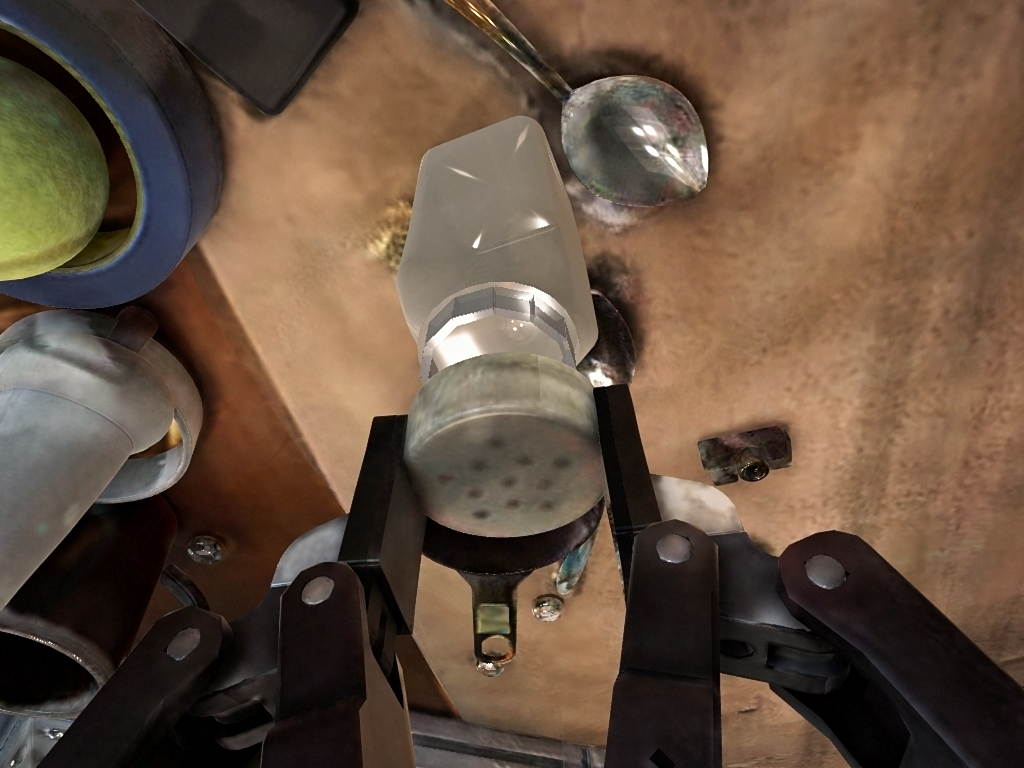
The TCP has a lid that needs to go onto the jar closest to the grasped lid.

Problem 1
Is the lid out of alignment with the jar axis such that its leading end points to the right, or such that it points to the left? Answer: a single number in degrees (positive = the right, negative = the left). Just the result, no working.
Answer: -0.6
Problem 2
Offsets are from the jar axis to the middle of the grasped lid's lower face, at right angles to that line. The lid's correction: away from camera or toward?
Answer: Toward the camera.
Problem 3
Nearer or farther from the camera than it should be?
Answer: farther
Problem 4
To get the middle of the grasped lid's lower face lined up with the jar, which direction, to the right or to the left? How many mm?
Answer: Left, 2.0 mm
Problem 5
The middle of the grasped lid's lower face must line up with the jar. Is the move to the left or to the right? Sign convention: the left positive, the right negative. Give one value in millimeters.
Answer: 2.0
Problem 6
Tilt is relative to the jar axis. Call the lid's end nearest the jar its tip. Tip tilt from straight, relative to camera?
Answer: 6.8° toward the camera.
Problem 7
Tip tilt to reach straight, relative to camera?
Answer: 6.8° away from the camera.
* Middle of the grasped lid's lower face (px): (506, 420)
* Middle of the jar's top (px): (497, 374)
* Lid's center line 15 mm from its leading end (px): (507, 478)
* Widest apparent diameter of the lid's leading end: 196 px
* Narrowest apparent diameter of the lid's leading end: 129 px
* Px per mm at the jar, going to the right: 4.4
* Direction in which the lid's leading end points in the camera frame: [-0.02, -0.71, 0.70]
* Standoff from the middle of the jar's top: 14.8 mm
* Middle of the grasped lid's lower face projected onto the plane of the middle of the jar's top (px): (506, 376)
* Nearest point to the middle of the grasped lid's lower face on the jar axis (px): (497, 418)
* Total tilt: 6.9°
